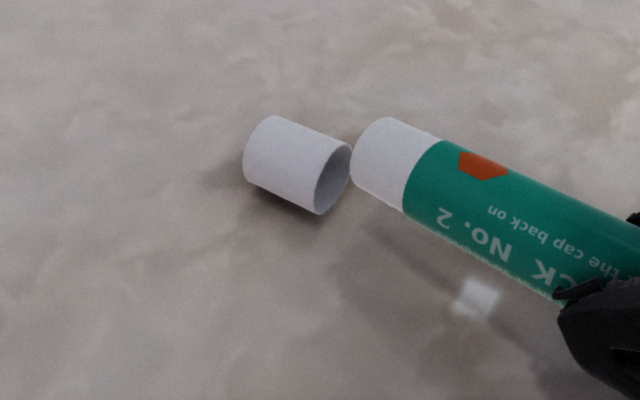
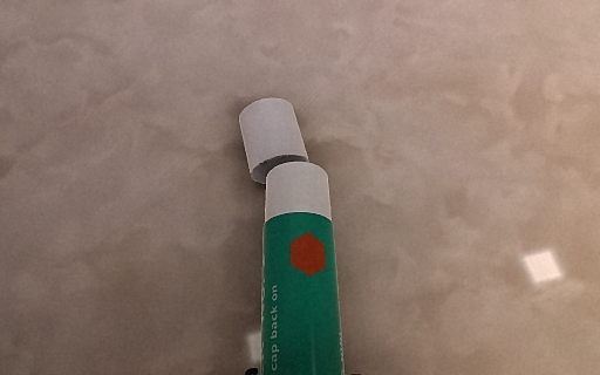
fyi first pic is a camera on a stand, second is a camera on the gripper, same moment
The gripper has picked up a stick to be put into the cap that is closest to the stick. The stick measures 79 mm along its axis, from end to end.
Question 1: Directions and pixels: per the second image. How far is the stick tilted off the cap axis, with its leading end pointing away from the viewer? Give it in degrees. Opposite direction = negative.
8
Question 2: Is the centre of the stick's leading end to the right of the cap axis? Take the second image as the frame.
yes
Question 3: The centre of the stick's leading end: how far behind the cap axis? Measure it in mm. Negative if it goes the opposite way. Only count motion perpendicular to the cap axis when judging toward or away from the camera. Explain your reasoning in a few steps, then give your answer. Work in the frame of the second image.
The second image: leading end at (297, 178), cap at (280, 169)
The first image: leading end at (374, 152), cap at (333, 179)
Let g be the gap along the axis, d the offset away from the second image's camera, and s the offset to the right in the second image
s ≈ 4.3 mm
In the second image it looks 3.6 mm out along the axis: 0.9 g + 0.44 d - 0.01 s = 3.6
In the first image it looks -9.8 mm across the axis (down is positive): 0.55 d - 0.83 s = -9.8
Solving: g = 9.6 mm, d = -11.3 mm
Answer: -11.3
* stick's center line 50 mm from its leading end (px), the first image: (578, 257)
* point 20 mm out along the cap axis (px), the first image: (404, 211)
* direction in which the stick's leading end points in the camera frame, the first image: [-0.70, -0.43, 0.57]
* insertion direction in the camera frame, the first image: [-0.84, -0.39, 0.37]
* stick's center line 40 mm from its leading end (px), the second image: (300, 318)
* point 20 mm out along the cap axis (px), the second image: (295, 227)
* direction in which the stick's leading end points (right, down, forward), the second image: [-0.03, -0.86, 0.52]
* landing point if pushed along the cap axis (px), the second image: (289, 150)
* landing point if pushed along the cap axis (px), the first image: (339, 137)
